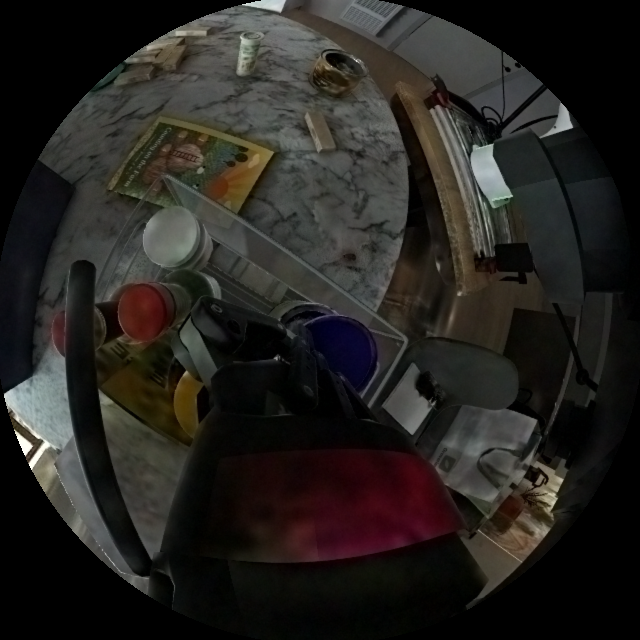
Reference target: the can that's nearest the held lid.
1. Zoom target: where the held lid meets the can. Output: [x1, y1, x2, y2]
[240, 250, 410, 420]
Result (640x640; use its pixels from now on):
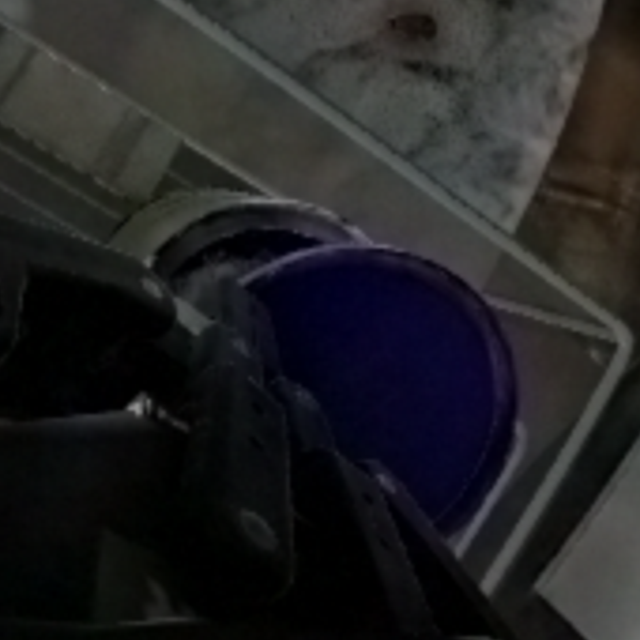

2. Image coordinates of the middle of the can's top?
(268, 358)

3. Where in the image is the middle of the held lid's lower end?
(336, 420)

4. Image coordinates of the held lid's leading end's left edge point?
(152, 432)

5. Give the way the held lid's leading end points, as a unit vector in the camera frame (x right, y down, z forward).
[-0.24, -0.25, 0.94]

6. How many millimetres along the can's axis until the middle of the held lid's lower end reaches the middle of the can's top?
37 mm

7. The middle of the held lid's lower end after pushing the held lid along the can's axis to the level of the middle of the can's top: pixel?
(281, 378)

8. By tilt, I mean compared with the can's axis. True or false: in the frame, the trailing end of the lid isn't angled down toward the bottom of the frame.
False

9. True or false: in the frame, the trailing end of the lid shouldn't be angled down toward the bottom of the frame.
True

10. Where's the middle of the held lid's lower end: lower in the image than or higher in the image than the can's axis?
lower

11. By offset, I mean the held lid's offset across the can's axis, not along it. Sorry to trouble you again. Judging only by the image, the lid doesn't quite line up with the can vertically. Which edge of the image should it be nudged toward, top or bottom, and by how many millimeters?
Top, 6 mm
